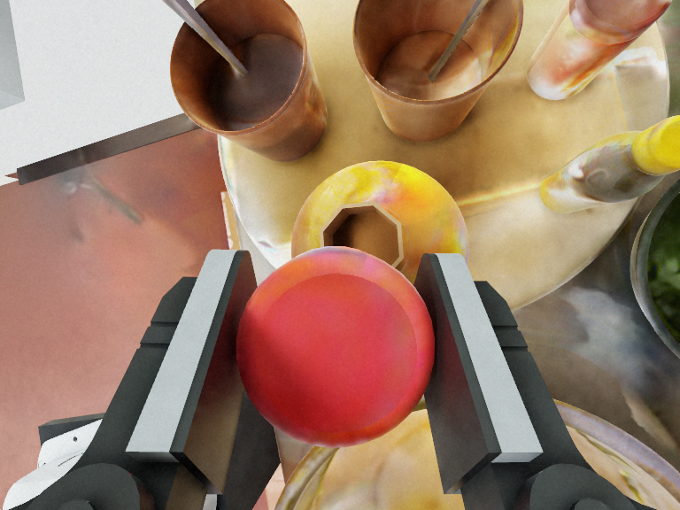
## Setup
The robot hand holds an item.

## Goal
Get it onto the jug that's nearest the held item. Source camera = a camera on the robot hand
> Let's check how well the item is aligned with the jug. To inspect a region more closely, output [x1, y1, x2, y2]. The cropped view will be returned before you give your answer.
[170, 60, 500, 390]
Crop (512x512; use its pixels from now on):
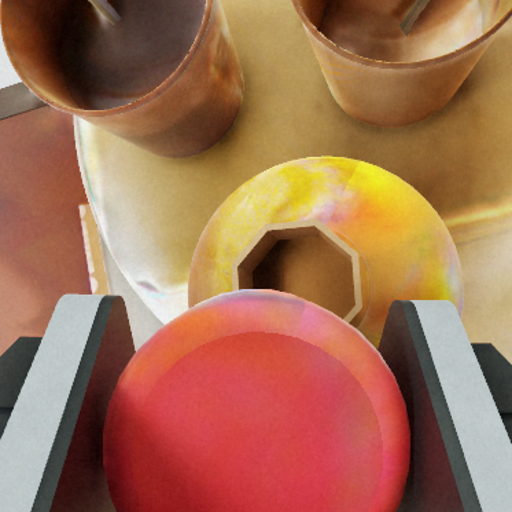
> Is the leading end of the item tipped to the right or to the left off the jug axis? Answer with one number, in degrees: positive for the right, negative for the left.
-12.5
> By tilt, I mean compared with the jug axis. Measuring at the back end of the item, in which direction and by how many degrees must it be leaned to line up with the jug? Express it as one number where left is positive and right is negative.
+12.5°
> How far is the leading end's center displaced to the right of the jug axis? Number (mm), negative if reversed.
-2
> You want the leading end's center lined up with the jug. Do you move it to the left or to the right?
right
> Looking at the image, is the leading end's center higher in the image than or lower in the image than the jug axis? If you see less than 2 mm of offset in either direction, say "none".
lower
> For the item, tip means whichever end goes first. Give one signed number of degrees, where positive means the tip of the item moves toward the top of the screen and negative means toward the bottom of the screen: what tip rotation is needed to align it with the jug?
-4.1
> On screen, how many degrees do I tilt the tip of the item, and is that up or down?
4.1°, down
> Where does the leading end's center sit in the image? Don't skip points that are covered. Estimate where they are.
(256, 405)
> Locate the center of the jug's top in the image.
(295, 286)
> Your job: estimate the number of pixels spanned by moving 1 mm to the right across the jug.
4.5
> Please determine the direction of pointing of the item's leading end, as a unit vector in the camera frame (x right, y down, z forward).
[-0.03, -0.06, 1.00]
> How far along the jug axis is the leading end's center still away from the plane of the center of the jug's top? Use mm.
Hard to tell when looking along the axis: roughly 28 to 41 mm. A look from the side would help.
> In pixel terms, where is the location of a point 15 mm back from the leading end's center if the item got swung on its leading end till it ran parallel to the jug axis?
(231, 428)
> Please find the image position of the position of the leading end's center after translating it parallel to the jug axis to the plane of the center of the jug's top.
(288, 376)
